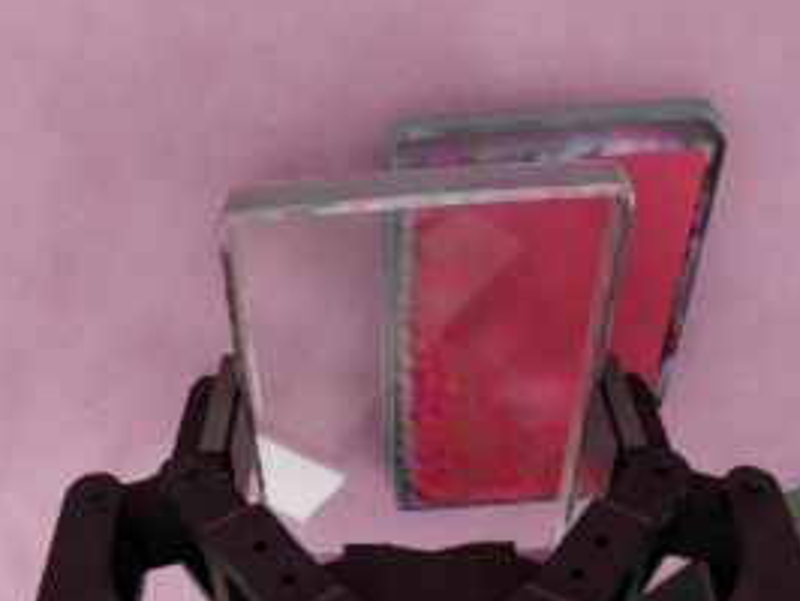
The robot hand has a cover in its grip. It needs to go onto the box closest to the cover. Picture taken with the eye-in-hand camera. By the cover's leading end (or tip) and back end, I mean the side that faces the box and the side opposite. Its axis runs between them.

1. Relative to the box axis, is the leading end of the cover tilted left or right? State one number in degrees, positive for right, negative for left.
3
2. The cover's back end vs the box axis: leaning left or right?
Left
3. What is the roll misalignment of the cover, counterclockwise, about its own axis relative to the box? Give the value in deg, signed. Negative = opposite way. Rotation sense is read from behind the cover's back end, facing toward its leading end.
0
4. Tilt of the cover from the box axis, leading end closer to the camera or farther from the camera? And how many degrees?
1 degree farther
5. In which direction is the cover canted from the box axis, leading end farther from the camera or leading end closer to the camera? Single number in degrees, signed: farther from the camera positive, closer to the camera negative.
1
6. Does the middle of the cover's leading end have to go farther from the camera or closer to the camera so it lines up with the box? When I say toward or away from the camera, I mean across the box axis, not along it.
Farther
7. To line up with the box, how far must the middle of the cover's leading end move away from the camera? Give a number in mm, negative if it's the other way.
8.7
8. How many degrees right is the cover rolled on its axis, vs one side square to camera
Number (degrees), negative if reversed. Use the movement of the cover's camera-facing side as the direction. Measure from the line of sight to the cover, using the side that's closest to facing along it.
2
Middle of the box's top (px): (539, 354)
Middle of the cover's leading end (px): (417, 397)
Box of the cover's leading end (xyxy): [212, 161, 626, 557]
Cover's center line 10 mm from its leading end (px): (418, 428)
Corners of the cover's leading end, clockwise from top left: (212, 161), (626, 161), (553, 551), (278, 557)
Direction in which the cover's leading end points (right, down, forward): [-0.07, -0.68, 0.73]
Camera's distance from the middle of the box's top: 22.5 cm
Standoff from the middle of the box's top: 15.6 mm
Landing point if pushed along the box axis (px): (412, 353)
